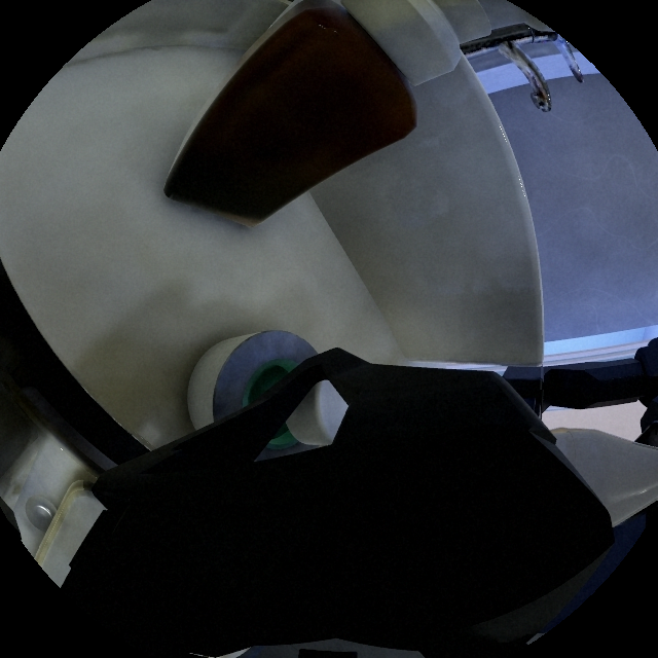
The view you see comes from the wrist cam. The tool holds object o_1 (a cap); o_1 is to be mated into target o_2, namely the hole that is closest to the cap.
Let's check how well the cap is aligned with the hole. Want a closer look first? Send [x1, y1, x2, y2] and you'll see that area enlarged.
[210, 290, 370, 450]
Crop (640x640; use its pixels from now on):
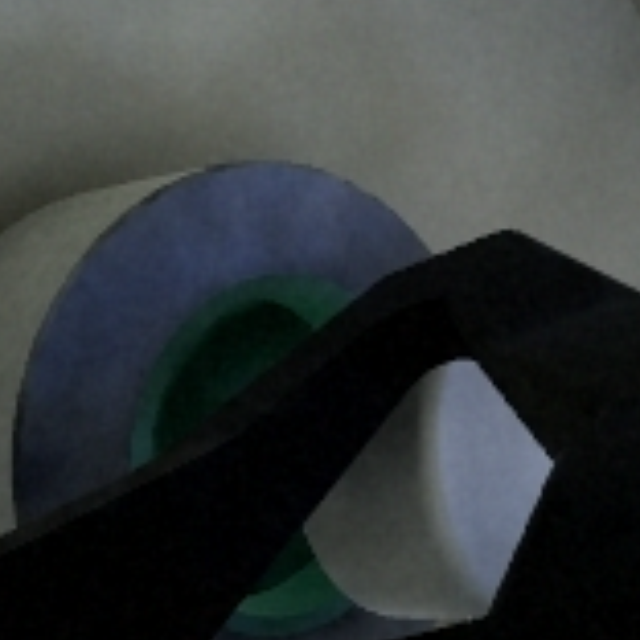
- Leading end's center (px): (399,462)
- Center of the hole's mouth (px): (293,457)
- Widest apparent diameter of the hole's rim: 324 px
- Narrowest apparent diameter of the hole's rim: 259 px
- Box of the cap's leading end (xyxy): [289, 311, 487, 615]
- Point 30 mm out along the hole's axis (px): (527,488)
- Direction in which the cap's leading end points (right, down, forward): [-0.82, 0.23, 0.52]
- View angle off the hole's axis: 38.2°
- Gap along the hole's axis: 8.3 mm
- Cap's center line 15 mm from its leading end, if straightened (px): (517,476)
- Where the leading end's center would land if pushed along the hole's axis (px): (344,455)
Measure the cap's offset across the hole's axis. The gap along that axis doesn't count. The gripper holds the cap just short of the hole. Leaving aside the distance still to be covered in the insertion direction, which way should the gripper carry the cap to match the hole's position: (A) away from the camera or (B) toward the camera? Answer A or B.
B
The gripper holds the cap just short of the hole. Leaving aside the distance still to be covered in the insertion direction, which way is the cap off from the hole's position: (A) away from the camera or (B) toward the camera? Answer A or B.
A
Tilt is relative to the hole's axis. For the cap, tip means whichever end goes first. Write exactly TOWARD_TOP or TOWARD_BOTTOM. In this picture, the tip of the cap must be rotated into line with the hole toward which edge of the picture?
TOWARD_TOP
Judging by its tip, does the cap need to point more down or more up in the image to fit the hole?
up
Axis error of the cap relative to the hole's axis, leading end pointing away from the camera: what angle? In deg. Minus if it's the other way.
-6.5
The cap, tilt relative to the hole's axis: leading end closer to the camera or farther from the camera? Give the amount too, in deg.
Closer, 6.5°
